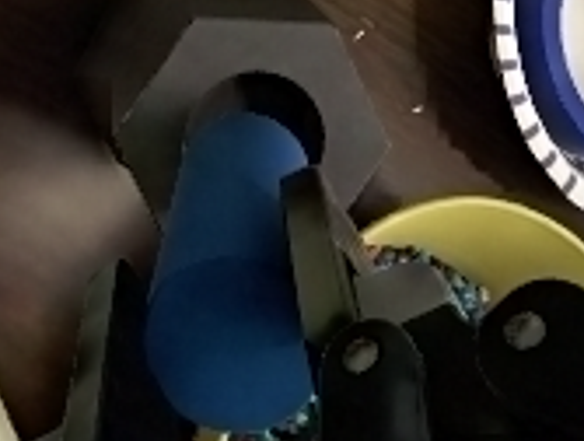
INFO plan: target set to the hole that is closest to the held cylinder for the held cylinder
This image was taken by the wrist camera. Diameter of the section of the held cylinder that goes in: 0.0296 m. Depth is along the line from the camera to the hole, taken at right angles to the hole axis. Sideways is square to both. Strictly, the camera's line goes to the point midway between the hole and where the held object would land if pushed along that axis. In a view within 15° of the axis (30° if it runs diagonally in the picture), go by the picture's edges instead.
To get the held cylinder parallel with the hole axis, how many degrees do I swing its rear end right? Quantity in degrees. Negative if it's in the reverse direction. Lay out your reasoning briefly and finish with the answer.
Leading end at x=244, y=174
50 mm back along its center line: x=234, y=308
If it were straight, that would be at x=291, y=307
The difference has a component of 54.1 px left
At about 5.99 px/mm, that's 54.1 / 5.99 = 9.0 mm
Its rear end leans asin(9.0 / 50) = 10° that way, so its leading end points right
So: 10
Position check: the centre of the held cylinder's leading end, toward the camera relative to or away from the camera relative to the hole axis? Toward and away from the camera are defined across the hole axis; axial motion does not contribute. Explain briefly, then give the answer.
Leading end at x=244, y=174, hole at x=254, y=142
Gap along the axis ≈ 7.4 mm
Pushed straight in, it lands at x=240, y=160
Its miss has a component of 11.1 px away from the camera
Scale that way ≈ 4.02 px/mm
Offset = 11.1 / 4.02 = 2.8 mm
So: Away
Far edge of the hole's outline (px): x=279, y=206
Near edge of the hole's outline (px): x=229, y=76
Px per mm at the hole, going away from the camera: 4.0
